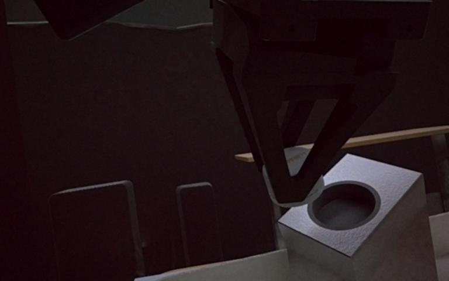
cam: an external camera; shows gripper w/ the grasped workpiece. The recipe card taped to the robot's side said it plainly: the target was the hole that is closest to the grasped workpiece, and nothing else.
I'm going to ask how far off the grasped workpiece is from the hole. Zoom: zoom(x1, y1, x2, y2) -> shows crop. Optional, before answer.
zoom(220, 81, 420, 281)
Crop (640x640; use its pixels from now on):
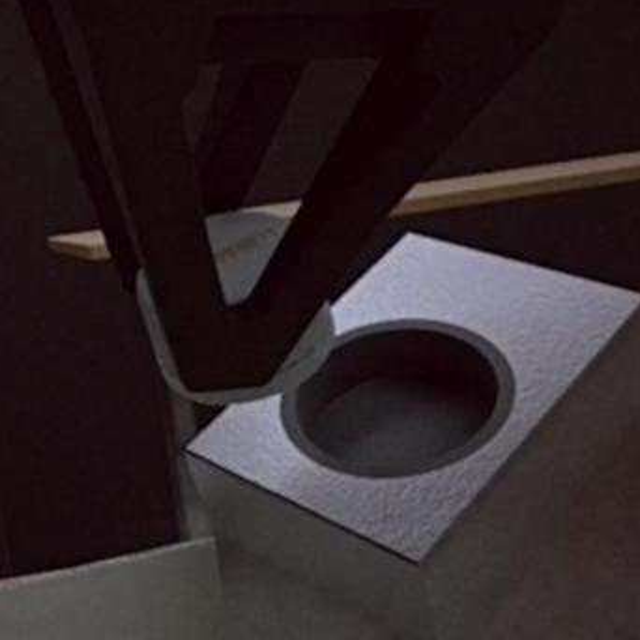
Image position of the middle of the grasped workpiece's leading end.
(247, 345)
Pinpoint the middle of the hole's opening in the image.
(393, 393)
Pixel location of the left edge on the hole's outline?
(295, 417)
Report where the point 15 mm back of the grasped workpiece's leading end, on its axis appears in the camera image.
(224, 278)
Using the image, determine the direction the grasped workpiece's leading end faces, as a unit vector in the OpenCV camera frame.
[0.34, 0.82, 0.46]
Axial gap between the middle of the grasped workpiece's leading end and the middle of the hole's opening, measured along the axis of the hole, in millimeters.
22 mm
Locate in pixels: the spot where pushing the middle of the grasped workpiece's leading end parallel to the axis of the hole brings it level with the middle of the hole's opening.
(276, 436)
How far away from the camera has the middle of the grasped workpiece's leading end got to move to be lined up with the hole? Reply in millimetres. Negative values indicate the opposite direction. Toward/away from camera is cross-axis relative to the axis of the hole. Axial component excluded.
4
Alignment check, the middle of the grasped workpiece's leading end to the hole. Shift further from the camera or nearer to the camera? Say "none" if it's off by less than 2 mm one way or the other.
Further
